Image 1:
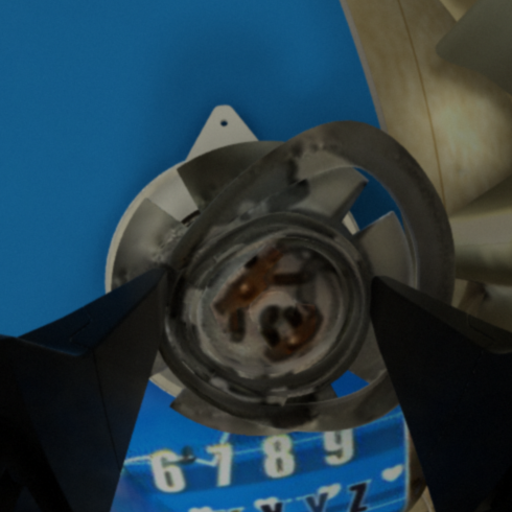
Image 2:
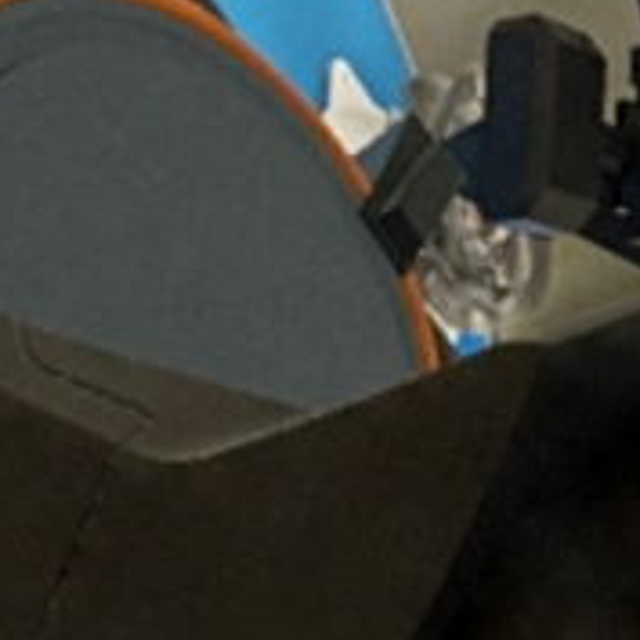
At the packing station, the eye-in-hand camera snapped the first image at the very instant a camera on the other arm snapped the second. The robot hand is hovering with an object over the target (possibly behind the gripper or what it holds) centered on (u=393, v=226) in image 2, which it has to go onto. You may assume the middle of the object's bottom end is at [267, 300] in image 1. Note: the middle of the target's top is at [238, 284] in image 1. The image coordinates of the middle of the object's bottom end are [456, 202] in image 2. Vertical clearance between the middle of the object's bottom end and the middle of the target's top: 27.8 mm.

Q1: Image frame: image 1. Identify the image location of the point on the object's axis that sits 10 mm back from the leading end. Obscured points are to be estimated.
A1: [270, 308]
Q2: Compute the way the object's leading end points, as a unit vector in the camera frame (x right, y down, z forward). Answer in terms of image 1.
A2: [-0.01, -0.02, 1.00]
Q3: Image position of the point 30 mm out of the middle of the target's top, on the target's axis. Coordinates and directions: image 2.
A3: [446, 190]
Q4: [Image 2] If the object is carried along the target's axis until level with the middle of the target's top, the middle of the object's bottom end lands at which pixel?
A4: [407, 236]
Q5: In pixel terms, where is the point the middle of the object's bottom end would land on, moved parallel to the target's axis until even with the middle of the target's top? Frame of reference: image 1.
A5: [260, 291]
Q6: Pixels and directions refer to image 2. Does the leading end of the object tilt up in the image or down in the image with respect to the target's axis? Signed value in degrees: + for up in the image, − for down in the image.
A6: 6.9
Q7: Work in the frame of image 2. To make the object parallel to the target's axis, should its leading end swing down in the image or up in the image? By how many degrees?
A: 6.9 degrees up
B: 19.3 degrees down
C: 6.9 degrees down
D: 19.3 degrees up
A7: C
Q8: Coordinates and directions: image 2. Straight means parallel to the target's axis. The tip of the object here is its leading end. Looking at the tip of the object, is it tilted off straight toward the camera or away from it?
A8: Away
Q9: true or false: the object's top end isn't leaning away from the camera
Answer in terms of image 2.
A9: true
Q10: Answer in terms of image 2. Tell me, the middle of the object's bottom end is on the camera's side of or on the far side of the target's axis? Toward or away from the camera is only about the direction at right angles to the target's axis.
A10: far side
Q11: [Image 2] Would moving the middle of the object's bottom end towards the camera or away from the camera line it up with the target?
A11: towards
